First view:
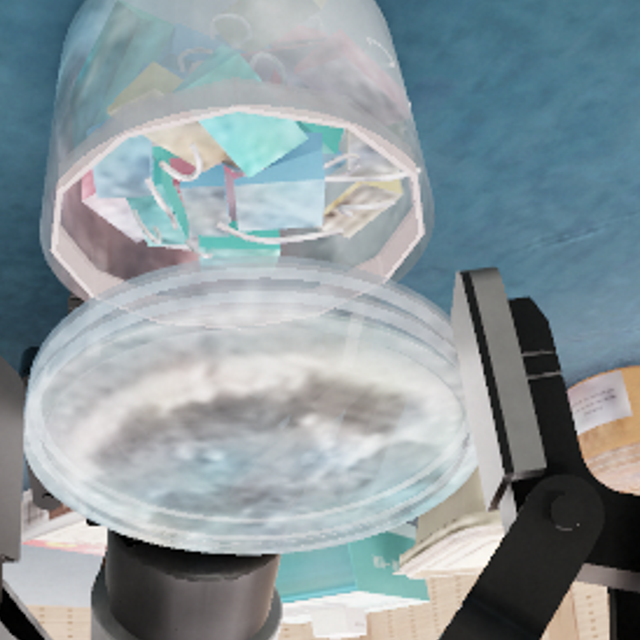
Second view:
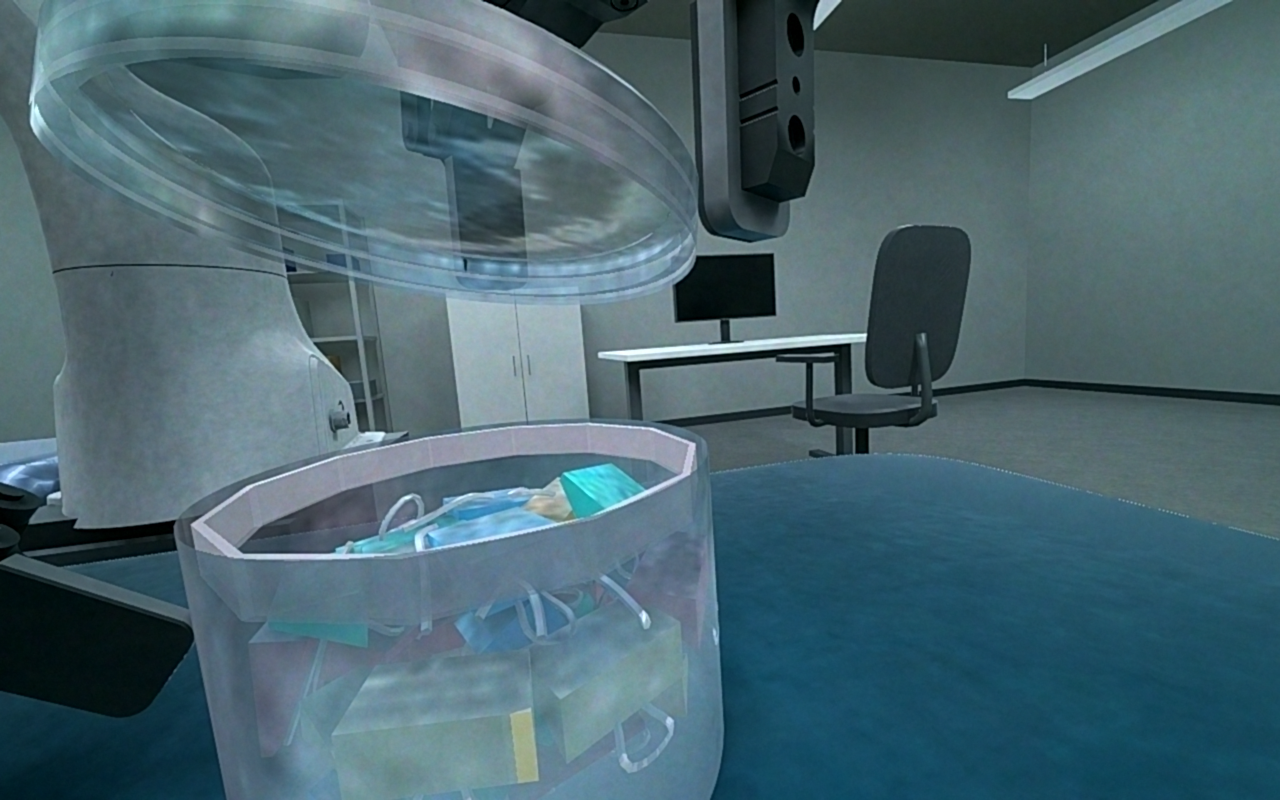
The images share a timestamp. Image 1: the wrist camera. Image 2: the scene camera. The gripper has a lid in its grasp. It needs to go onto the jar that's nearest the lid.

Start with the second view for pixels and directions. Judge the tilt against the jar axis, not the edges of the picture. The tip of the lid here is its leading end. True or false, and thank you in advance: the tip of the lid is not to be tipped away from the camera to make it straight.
False
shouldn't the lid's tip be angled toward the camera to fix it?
no
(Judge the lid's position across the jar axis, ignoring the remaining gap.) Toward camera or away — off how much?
2.5 mm toward the camera.
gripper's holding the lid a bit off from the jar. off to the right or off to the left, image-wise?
to the left
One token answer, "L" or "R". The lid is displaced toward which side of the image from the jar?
L
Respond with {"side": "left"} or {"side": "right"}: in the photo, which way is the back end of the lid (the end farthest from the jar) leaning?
{"side": "right"}
